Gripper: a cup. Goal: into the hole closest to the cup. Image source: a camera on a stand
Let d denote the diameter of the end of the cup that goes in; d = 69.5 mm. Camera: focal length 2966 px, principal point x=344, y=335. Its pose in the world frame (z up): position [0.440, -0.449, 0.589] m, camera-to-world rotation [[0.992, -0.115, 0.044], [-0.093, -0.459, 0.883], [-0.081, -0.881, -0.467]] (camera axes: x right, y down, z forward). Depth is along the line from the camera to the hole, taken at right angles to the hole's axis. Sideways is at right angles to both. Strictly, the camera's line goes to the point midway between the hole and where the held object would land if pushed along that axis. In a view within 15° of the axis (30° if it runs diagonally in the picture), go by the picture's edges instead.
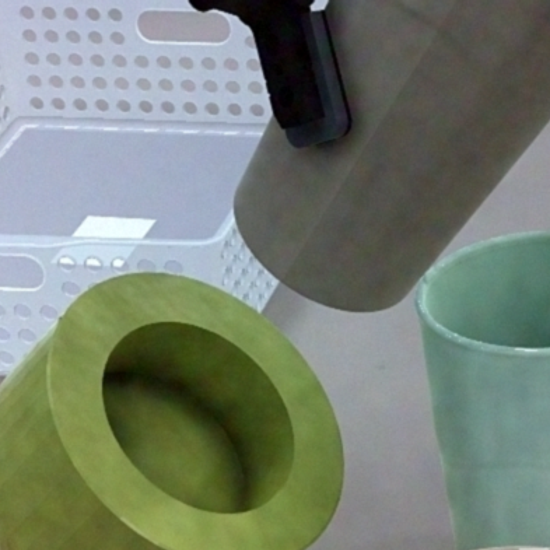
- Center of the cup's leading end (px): x=323, y=239
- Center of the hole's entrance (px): x=199, y=416
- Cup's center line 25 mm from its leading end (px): x=357, y=186
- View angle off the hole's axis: 43.6°
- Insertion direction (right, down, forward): [-0.52, 0.51, 0.69]
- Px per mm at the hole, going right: 2.9
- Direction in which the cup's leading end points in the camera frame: [-0.44, 0.65, 0.61]
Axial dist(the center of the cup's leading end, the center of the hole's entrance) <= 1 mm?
No
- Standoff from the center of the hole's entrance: 94.7 mm
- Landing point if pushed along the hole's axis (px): x=180, y=386
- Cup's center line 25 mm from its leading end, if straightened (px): x=364, y=197
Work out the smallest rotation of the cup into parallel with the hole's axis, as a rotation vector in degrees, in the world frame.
[8, 6, -3]
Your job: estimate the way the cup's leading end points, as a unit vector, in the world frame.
[-0.48, 0.28, -0.83]
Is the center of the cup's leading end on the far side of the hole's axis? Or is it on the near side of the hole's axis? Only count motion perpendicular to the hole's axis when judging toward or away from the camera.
Far side
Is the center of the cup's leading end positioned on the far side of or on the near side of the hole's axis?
Far side
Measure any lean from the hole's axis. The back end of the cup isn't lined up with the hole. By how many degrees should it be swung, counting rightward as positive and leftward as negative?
+9.2°
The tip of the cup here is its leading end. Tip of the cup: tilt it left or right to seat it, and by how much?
Left by 9.2°
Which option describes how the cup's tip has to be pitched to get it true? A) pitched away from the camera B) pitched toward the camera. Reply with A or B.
A
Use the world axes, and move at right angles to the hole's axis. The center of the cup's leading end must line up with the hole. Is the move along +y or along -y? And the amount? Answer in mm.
-y, 7.5 mm
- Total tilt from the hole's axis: 10.5°
